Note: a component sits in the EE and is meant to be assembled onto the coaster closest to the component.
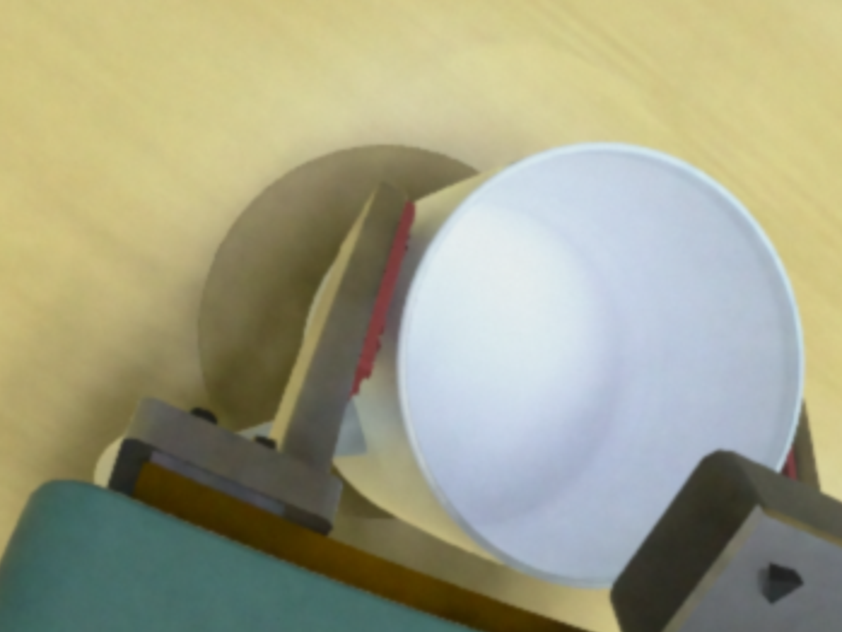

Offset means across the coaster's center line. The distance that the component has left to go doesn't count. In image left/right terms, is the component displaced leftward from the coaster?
No

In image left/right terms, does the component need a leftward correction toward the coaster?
Yes

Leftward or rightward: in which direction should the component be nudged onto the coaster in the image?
Leftward

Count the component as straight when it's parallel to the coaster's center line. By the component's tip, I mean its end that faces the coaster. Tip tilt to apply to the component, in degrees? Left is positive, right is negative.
-3°

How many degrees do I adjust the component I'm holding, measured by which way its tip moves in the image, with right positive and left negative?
3°

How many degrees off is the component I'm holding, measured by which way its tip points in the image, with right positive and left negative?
-3°

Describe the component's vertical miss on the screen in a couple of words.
Too far down

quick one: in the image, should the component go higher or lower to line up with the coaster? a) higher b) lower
a

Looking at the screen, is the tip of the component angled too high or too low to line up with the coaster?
Too low

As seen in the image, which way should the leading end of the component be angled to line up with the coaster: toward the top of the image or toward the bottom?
top
